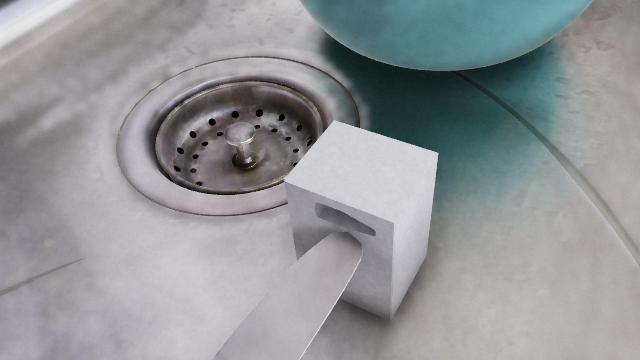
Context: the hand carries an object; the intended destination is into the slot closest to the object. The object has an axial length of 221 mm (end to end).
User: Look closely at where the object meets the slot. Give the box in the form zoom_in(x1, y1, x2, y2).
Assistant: zoom_in(240, 120, 480, 360)
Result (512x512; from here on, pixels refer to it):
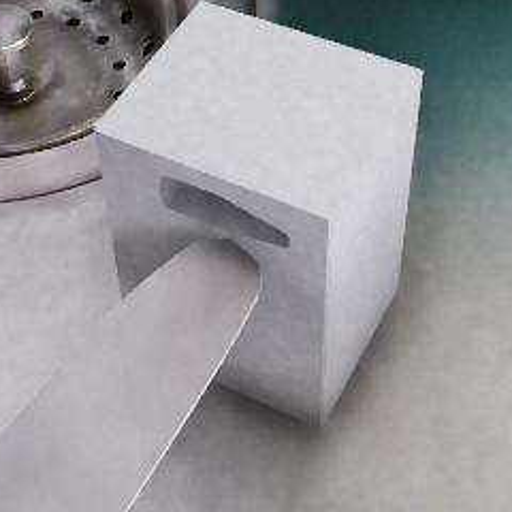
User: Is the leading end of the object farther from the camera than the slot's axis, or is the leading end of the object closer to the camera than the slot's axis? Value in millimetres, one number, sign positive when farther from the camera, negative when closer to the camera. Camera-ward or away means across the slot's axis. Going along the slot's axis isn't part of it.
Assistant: 3.2
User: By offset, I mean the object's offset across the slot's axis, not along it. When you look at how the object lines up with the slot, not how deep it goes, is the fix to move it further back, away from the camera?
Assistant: No
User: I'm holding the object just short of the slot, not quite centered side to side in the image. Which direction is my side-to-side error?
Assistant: Rightward.
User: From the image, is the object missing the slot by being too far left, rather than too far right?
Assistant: No
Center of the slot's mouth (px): [222, 214]
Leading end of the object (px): [236, 242]
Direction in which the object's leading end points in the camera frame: [0.51, -0.64, 0.58]
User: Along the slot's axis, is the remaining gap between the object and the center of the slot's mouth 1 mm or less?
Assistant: Yes
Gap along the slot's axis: 0.5 mm
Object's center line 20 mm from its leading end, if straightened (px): [161, 353]
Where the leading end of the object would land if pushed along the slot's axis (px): [237, 240]
